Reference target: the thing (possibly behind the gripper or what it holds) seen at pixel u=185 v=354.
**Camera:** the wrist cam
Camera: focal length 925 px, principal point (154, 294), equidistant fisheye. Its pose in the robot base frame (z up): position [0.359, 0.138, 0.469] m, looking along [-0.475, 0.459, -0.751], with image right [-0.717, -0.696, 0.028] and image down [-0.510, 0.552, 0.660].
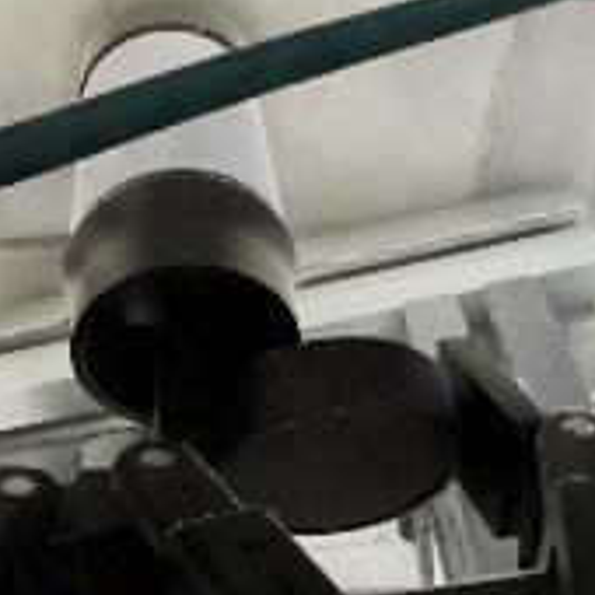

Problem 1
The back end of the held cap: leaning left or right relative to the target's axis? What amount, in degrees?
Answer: left, 2°

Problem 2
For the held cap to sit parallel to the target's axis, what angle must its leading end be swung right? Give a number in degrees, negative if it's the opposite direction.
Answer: -2

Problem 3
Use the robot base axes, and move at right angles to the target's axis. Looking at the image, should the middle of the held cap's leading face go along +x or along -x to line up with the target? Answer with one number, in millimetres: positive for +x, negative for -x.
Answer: 24

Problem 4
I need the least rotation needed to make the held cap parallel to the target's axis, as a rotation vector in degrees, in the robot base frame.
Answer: [6, 5, 0]

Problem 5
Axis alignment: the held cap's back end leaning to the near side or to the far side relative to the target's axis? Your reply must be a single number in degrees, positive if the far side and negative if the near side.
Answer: 8

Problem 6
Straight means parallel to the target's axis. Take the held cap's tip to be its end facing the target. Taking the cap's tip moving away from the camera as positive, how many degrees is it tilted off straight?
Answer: -8°

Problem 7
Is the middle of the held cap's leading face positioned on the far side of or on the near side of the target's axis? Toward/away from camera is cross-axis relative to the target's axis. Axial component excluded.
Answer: far side

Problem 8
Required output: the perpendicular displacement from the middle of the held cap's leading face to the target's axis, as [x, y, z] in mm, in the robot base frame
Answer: [24.3, 10.6, 0.0]

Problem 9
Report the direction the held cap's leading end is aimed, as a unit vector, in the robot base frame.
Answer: [0.09, -0.11, -0.99]

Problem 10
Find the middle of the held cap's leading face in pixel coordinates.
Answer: (325, 412)

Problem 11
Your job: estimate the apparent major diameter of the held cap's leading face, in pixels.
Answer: 252 px

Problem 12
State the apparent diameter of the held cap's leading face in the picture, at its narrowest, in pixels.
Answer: 135 px

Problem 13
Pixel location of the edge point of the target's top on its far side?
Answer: (202, 428)

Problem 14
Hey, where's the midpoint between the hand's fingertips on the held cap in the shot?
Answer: (314, 386)

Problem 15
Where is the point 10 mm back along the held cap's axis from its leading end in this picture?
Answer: (333, 461)

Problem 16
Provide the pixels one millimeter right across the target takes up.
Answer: 5.8

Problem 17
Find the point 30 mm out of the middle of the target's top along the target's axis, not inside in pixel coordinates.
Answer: (196, 495)

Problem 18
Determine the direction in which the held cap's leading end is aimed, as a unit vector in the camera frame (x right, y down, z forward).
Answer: [-0.02, -0.76, 0.65]

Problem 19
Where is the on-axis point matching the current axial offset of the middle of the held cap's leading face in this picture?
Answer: (187, 380)

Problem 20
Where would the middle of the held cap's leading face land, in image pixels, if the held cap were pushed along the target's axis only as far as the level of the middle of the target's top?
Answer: (320, 387)
